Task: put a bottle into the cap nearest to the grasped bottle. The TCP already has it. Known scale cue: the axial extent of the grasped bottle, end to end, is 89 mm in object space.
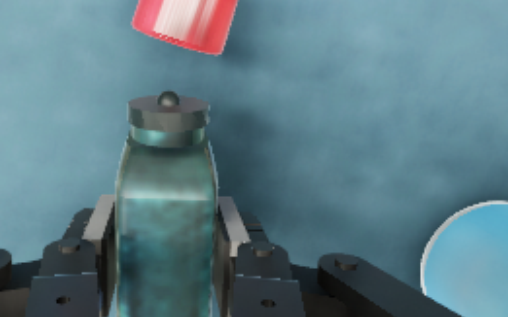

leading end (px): [169, 90]
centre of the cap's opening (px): [176, 41]
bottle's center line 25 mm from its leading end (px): [167, 172]
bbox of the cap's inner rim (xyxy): [137, 28, 214, 54]
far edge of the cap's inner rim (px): [177, 38]
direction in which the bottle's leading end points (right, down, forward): [0.02, -0.96, -0.27]
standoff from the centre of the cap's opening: 13 mm
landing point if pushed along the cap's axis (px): [182, 46]
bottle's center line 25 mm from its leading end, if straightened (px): [144, 168]
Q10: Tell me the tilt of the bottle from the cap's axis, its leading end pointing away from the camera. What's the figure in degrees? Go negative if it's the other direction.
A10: -2
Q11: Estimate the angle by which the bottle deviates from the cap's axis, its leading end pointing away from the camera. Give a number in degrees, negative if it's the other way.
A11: -2
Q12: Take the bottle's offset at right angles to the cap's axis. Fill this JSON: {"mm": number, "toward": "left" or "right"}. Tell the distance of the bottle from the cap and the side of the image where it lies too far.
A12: {"mm": 2, "toward": "right"}
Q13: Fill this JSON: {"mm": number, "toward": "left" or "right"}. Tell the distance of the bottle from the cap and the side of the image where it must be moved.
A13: {"mm": 2, "toward": "left"}
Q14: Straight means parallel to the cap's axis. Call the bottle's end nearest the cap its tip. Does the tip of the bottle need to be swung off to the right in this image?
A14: Yes.
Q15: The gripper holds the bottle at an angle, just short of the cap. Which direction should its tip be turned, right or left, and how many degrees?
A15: Right, 16 degrees
